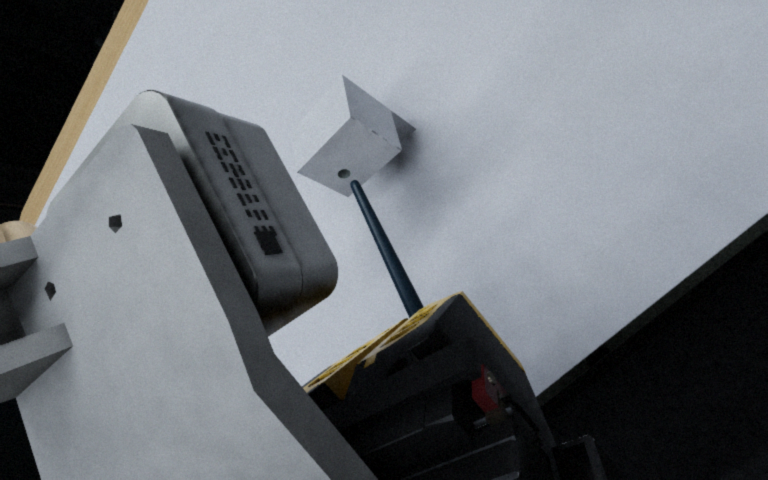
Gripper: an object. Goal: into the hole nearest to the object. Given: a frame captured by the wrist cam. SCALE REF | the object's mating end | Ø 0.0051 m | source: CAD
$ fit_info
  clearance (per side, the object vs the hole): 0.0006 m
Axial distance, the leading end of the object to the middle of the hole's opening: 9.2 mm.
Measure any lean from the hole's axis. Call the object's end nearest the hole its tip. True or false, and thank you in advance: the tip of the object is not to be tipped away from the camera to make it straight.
False
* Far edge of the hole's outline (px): (345, 178)

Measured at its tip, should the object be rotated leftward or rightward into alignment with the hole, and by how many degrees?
Rightward, 14°

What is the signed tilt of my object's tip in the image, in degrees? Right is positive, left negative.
-14°
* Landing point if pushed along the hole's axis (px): (350, 167)
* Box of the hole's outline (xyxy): [337, 169, 350, 178]

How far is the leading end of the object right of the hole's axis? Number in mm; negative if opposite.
3.7

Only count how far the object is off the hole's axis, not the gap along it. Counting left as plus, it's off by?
-3.7 mm

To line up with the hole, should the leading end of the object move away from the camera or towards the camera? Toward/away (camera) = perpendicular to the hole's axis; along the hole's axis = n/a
Away
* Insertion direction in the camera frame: [-0.17, -0.81, 0.57]
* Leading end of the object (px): (353, 181)
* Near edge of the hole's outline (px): (343, 169)
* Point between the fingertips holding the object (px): (422, 324)
